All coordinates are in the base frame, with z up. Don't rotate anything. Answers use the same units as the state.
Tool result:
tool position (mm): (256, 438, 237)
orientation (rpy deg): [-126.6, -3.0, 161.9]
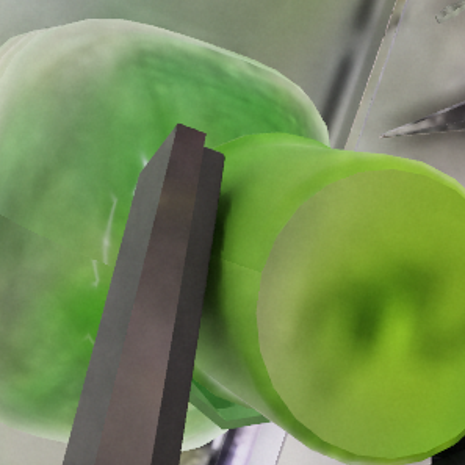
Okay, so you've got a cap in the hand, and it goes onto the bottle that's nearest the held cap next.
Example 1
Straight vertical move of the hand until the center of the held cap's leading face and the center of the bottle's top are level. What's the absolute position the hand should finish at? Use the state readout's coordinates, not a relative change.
(256, 438, 215)
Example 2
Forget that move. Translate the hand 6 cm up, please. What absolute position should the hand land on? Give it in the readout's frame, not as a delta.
(256, 438, 297)
